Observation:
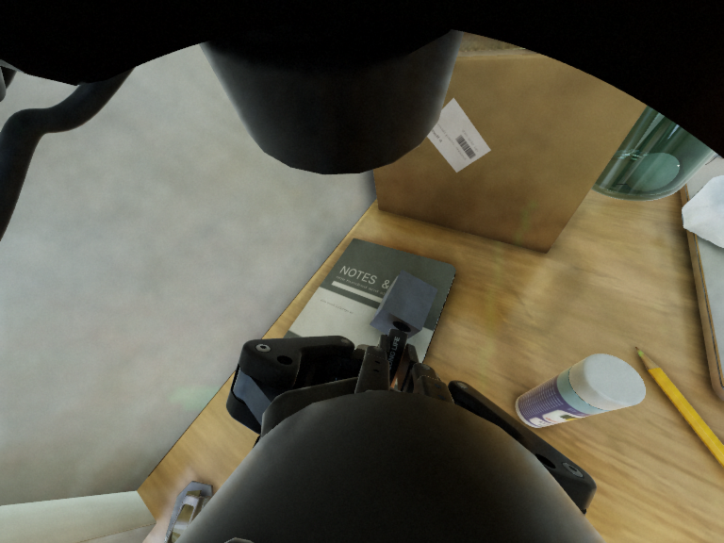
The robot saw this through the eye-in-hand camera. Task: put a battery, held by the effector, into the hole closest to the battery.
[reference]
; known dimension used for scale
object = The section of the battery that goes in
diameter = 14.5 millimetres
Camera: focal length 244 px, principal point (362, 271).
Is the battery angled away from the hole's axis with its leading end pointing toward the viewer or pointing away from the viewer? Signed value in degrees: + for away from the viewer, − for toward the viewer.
-10
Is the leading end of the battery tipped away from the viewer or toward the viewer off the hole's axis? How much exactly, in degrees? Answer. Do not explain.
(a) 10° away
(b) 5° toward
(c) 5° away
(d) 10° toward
d
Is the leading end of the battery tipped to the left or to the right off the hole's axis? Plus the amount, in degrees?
8° left
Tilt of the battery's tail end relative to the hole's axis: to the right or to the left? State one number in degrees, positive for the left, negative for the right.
-8
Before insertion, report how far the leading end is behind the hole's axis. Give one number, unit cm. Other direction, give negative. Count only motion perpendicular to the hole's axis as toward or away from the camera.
-0.62
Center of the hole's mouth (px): (401, 326)
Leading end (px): (399, 331)
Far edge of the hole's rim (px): (400, 330)
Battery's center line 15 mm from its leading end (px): (393, 351)
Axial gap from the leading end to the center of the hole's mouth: 0.70 cm
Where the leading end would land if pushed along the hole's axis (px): (402, 323)
